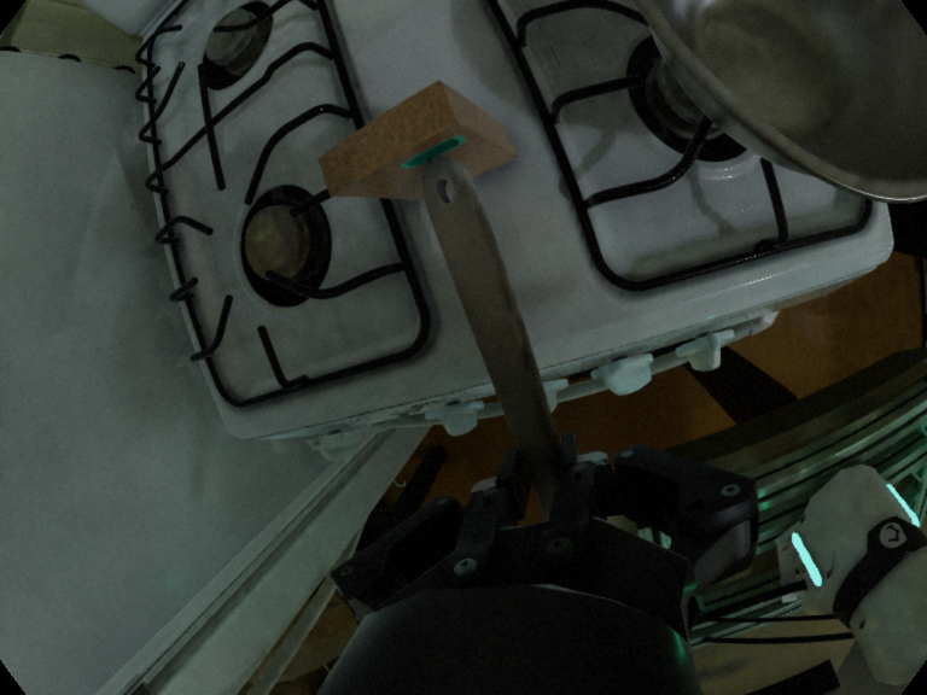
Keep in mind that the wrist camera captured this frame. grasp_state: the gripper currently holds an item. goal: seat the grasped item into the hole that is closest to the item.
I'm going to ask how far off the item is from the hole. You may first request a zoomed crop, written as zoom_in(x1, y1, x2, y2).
zoom_in(310, 80, 600, 370)
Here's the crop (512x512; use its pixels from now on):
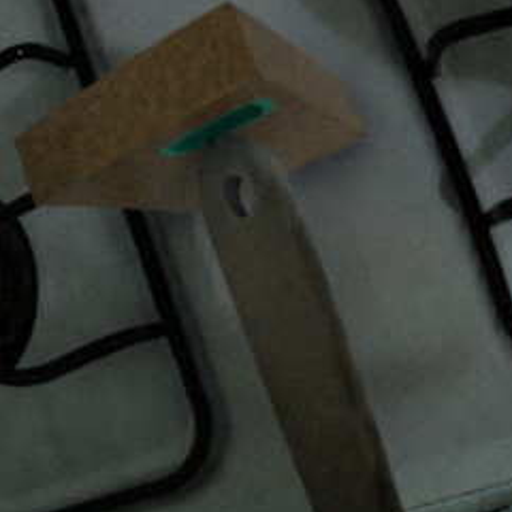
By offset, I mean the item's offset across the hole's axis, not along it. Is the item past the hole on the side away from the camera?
Yes
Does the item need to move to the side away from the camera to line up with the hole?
No
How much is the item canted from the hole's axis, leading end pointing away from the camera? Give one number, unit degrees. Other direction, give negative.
1.1
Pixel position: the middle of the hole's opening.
[217, 129]
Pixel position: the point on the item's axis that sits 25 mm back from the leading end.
[257, 229]
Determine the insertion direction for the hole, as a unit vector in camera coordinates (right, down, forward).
[-0.34, -0.93, -0.16]
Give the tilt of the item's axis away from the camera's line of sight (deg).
70.5°
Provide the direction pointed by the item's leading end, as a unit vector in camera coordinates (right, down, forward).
[-0.33, -0.93, -0.14]
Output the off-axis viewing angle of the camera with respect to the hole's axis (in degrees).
70.6°
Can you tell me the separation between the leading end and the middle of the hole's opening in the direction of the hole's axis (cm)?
0.13 cm
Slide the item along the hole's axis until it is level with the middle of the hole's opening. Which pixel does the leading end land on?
[221, 134]
